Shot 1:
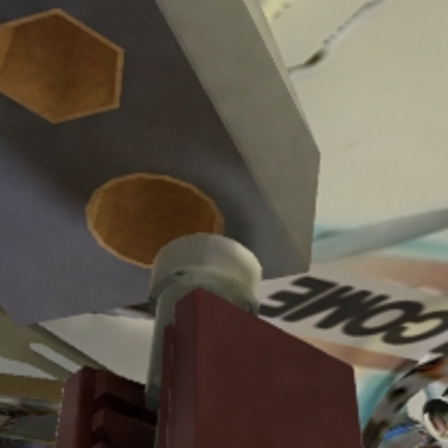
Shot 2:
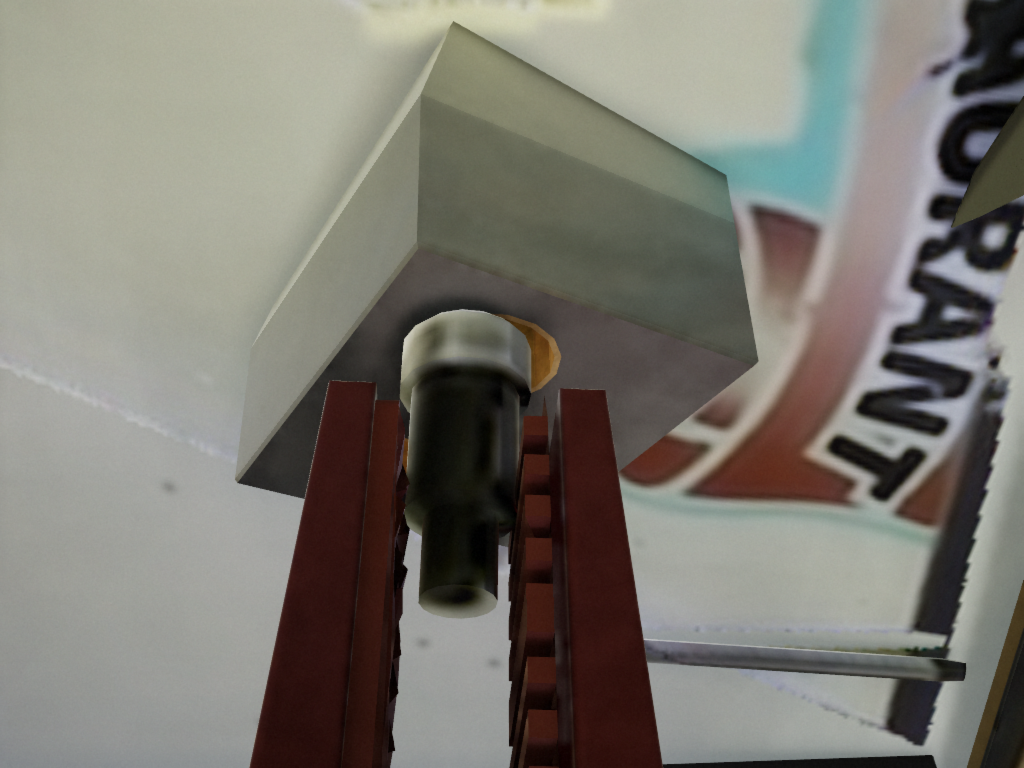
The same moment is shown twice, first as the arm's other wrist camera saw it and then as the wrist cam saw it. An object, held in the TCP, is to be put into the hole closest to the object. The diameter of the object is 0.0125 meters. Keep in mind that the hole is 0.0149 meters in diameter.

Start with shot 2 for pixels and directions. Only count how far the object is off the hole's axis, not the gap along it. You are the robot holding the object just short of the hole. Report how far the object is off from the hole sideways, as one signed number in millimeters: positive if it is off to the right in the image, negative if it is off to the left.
-2 mm
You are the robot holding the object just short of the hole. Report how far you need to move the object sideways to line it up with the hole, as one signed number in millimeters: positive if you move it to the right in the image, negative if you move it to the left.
+2 mm
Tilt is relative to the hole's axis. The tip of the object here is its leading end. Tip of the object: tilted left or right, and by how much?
Right by 2°
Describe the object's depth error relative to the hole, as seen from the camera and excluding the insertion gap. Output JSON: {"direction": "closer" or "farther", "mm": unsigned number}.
{"direction": "closer", "mm": 7}
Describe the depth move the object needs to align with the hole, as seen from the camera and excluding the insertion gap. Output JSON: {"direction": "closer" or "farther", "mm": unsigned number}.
{"direction": "farther", "mm": 7}
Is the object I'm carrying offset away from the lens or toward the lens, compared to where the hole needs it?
It's offset toward the lens.
